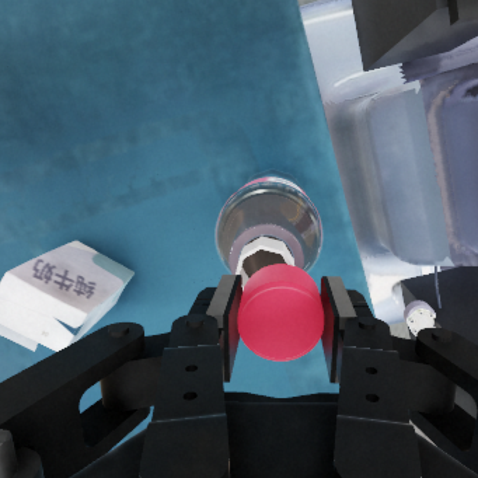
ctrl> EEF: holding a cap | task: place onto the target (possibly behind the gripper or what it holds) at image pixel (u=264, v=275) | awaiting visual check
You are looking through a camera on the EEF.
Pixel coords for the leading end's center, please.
(280, 301)

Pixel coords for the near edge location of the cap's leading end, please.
(282, 263)

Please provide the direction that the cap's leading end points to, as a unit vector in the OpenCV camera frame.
[-0.02, -0.29, 0.96]

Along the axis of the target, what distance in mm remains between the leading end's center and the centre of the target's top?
11.6 mm

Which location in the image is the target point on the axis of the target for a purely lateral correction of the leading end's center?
(263, 284)

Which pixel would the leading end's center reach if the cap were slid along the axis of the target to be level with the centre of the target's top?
(280, 291)

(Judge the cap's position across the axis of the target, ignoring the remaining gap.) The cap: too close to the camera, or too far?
Too far

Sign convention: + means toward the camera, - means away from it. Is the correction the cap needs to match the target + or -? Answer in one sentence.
The correction is +.

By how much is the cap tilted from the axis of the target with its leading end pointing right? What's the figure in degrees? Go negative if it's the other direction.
0

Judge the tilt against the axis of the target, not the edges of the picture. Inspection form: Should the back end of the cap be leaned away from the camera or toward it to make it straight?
The back end should be leaned 3° toward the camera.

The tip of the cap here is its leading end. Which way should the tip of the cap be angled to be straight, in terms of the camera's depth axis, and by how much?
Away from the camera, 3°
